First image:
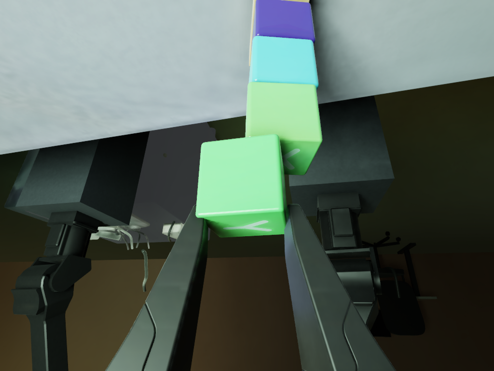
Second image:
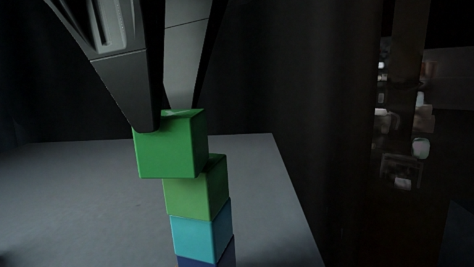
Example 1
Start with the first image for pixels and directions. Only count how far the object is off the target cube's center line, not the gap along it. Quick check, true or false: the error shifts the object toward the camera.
True

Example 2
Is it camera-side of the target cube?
Yes.

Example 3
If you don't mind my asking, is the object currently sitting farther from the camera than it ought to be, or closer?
closer

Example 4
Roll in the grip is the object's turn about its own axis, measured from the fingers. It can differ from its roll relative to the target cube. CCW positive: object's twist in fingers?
+13.0°

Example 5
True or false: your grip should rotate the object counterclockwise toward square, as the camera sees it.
False

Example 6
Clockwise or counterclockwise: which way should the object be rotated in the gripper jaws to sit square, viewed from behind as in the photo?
Clockwise

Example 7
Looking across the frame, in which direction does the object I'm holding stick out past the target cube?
To the left.

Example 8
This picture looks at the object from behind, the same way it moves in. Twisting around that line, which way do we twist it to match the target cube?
Clockwise.

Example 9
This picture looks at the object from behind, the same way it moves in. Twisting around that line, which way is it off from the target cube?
Counterclockwise.
